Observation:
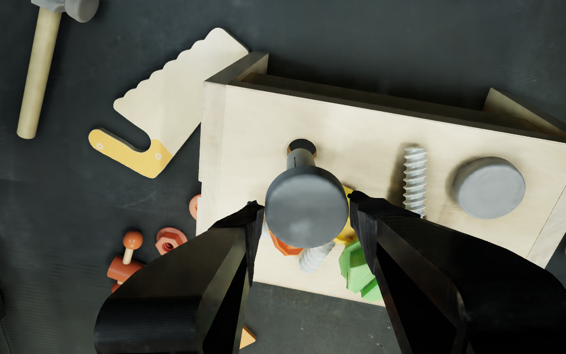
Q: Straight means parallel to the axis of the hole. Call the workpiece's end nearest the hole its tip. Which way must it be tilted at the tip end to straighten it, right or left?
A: right
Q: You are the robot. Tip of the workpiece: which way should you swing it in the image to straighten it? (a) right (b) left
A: a
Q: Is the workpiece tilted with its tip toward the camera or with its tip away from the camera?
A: It's tilted 3° with its tip away from the camera.
